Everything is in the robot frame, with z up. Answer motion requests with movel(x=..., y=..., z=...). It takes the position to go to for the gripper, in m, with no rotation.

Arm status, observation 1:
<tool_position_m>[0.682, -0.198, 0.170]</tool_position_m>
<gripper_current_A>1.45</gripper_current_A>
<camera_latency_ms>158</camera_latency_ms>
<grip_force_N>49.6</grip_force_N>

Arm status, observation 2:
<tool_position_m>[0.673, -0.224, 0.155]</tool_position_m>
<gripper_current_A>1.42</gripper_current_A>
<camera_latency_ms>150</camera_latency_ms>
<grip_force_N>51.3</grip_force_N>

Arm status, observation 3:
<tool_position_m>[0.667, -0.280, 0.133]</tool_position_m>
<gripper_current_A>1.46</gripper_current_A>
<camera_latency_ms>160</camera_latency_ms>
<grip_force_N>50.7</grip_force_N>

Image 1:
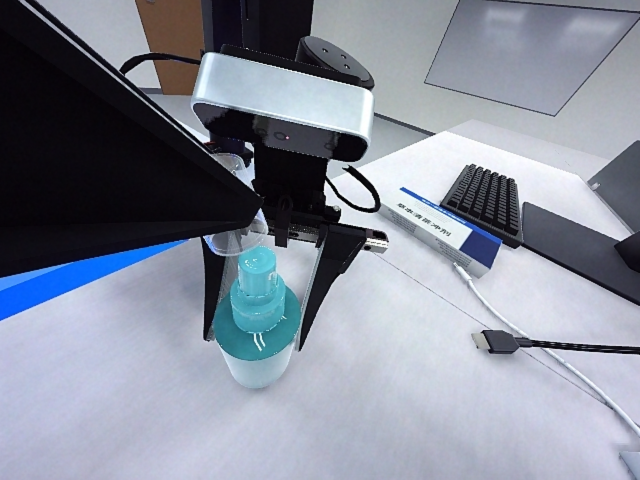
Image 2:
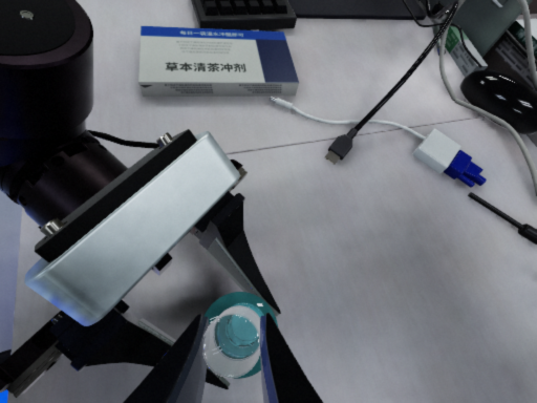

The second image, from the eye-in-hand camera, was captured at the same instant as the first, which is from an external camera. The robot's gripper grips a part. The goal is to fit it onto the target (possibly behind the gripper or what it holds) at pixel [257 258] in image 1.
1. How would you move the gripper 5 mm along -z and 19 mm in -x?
movel(x=0.648, y=-0.280, z=0.128)

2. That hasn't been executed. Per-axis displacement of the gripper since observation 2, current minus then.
[-0.006, -0.056, -0.022]
